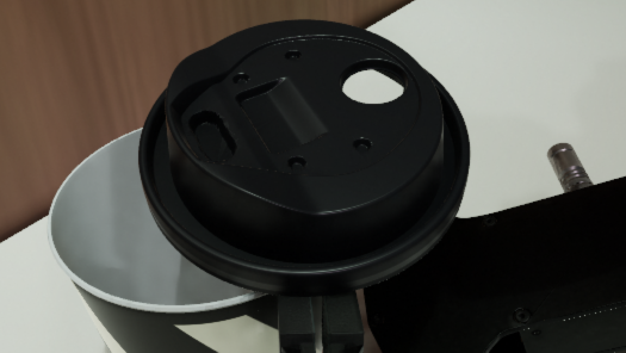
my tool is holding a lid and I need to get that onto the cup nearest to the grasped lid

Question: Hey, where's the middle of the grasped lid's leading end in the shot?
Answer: x=301, y=155

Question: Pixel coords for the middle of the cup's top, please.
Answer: x=198, y=193

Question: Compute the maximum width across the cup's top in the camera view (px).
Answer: 306

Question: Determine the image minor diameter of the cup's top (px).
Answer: 192

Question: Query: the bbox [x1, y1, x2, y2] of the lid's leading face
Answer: [143, 52, 464, 296]

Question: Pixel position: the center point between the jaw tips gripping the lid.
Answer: x=315, y=304

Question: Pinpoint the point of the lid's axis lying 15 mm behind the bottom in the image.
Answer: x=300, y=117

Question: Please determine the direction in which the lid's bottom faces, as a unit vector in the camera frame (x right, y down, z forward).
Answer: [0.07, 0.68, 0.73]

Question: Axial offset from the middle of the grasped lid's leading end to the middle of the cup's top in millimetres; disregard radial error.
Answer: 11 mm

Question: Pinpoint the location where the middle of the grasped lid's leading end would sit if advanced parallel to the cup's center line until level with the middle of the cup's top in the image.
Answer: x=302, y=186

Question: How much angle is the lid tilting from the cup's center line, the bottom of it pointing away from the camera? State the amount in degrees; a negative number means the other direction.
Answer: +13

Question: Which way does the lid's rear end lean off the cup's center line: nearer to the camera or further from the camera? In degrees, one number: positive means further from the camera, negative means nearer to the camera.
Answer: -13
